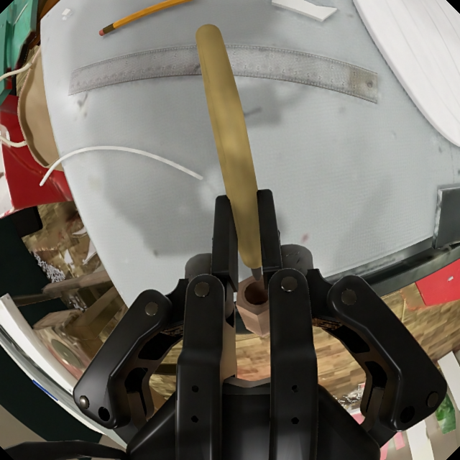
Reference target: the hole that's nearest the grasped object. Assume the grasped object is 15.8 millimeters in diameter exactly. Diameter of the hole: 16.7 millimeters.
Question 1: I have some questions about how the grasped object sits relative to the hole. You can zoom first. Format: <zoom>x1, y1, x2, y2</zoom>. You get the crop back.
<zoom>190, 180, 320, 310</zoom>
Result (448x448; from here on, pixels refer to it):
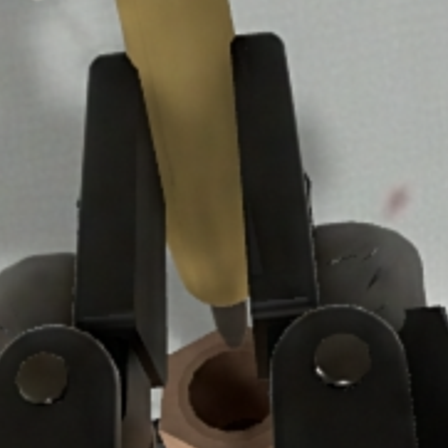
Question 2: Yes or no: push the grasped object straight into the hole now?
No. Tilt the grasped object's rear end 5° closer to the camera, pivoting on its leading end. Shift the grasped object 1.9 mm left and 8.1 mm closer to the camera. Then guide it straight in.
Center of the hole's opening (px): [233, 390]
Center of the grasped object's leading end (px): [234, 340]
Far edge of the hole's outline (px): [226, 350]
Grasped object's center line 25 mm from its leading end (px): [219, 251]
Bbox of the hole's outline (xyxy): [188, 349, 279, 432]
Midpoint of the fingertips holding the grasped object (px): [194, 88]
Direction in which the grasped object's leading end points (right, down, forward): [0.19, 0.73, 0.65]
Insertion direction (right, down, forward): [0.20, 0.68, 0.71]
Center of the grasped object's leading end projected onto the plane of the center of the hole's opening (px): [236, 350]
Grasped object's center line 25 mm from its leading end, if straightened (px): [219, 261]
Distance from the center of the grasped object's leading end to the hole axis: 8.3 mm
